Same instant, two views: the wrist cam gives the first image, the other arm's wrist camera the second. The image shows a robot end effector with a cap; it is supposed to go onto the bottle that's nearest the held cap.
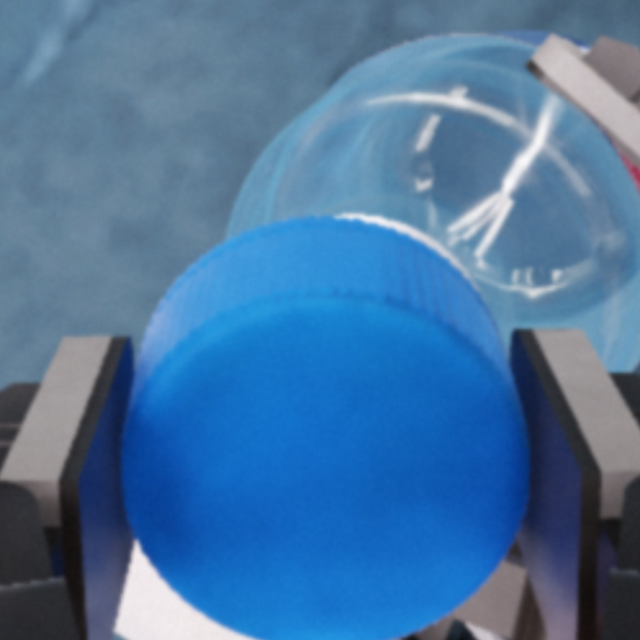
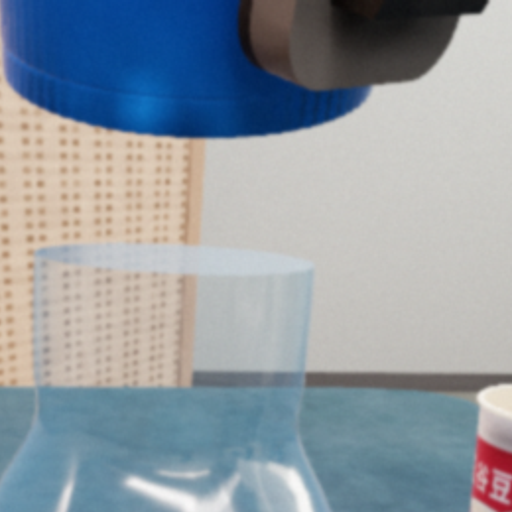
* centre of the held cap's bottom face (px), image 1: [321, 387]
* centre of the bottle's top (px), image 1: [358, 351]
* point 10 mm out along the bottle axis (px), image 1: [339, 372]
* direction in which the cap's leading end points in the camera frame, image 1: [0.02, -0.33, 0.94]
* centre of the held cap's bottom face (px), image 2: [187, 72]
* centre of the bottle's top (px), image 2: [174, 255]
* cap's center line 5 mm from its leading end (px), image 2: [190, 20]
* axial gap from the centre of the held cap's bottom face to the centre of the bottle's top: 19.0 mm
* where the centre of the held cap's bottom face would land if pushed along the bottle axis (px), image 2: [178, 255]
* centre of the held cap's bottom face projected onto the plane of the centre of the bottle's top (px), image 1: [359, 346]
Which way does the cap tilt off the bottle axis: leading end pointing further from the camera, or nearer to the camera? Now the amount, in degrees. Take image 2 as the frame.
19 degrees further
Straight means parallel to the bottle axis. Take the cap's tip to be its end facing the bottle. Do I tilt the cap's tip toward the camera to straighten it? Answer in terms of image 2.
Yes.
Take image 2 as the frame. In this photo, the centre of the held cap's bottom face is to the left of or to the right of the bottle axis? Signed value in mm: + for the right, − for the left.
+0.5
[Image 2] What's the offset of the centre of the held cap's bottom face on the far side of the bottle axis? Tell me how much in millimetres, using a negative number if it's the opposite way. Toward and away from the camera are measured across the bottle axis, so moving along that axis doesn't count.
+0.3
